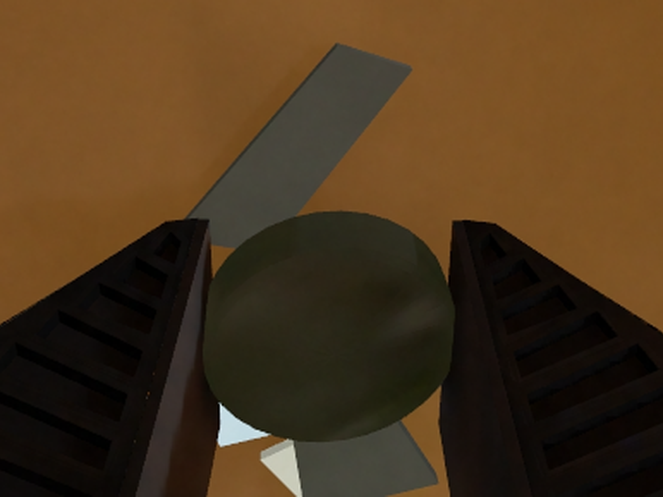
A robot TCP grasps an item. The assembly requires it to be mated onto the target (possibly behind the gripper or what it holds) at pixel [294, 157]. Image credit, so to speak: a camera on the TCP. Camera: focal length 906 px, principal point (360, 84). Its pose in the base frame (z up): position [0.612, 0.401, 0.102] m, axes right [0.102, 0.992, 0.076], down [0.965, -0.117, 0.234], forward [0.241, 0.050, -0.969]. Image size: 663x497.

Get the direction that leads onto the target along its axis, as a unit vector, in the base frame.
[0.00, 0.00, -1.00]
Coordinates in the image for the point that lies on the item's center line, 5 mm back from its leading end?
(332, 341)
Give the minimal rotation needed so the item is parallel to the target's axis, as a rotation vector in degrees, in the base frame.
[2, -15, 0]
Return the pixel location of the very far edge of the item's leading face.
(329, 395)
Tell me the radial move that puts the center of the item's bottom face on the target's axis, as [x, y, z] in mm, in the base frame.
[-14.5, -1.7, 0.0]
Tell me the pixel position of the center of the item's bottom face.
(327, 308)
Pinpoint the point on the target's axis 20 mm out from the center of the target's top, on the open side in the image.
(295, 227)
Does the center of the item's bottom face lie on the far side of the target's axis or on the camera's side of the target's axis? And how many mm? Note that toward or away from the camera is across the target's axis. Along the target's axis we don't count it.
far side, 14.4 mm
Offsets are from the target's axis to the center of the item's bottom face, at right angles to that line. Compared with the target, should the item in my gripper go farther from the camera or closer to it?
It should go closer to the camera.
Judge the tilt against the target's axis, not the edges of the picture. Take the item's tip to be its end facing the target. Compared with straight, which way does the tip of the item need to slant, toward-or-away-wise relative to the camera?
Away from the camera
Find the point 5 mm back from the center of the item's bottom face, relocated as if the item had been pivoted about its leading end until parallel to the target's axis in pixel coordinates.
(328, 331)
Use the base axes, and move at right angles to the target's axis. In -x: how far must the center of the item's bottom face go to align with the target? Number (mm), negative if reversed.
14.5
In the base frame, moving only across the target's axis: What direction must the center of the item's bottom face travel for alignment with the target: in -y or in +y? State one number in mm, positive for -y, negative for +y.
1.7
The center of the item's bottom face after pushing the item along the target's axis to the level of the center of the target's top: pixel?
(324, 275)
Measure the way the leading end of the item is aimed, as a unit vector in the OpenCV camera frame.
[-0.14, -0.47, 0.87]
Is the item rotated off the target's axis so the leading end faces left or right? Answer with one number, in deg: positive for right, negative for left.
-3
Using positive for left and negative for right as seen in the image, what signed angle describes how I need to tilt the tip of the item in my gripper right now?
-3°
